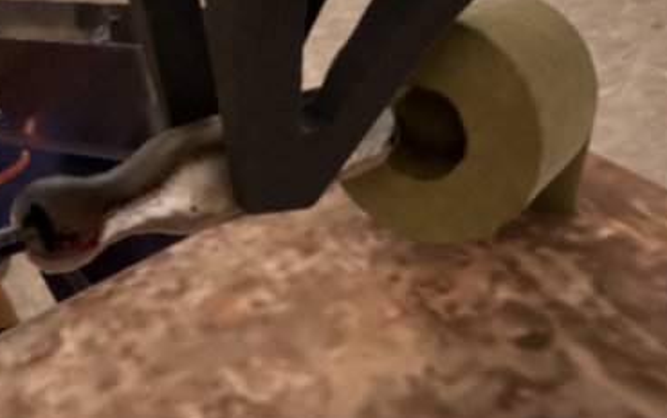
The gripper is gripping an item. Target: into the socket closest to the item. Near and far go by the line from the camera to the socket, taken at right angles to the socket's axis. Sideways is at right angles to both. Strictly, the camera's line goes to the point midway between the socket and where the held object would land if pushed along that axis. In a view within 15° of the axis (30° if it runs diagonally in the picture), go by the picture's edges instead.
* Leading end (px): (374, 118)
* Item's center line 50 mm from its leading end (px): (144, 197)
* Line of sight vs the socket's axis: 33°
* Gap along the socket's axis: 4.7 mm
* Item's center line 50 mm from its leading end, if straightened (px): (192, 216)
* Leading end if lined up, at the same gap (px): (405, 142)
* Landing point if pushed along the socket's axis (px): (386, 112)

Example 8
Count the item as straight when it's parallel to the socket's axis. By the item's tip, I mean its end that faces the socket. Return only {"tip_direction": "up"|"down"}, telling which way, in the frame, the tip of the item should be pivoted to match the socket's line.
{"tip_direction": "up"}

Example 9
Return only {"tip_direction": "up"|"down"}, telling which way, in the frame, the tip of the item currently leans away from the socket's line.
{"tip_direction": "down"}

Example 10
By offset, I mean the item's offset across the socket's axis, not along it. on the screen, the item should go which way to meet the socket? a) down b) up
a

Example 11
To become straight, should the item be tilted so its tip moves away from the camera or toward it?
It should be tilted so its tip moves away from the camera.

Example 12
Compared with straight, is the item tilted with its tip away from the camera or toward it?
It's tilted with its tip toward the camera.

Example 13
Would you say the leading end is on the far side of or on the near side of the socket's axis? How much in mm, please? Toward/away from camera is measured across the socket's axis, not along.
Far side, 3.3 mm

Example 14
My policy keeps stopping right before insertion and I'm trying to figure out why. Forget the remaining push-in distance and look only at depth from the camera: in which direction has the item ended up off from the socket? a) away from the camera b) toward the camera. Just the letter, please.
a
